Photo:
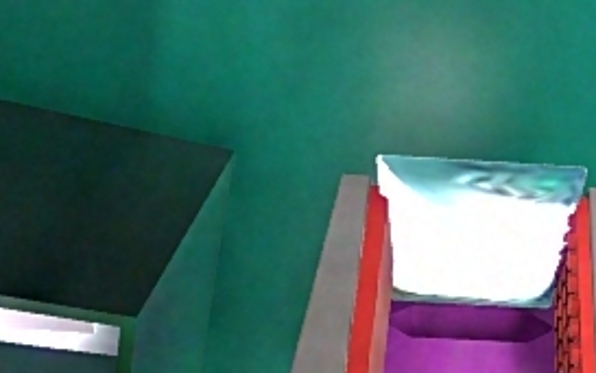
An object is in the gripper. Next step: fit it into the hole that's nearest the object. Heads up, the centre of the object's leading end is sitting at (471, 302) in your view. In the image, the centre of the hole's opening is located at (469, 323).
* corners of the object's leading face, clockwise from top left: (391, 296), (550, 304), (550, 309), (390, 301)

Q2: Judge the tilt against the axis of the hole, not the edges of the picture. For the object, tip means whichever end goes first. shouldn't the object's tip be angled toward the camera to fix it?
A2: yes

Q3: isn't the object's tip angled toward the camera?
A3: no
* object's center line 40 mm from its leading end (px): (481, 179)
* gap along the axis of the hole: 1.6 mm

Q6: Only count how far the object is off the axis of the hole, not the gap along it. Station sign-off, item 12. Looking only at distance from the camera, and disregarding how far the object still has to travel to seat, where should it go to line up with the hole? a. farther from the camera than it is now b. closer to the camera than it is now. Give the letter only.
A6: b

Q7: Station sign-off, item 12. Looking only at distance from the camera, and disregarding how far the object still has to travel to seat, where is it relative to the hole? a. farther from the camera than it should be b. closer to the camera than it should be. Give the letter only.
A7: a
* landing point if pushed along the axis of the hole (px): (470, 307)
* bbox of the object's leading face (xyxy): [390, 296, 550, 309]
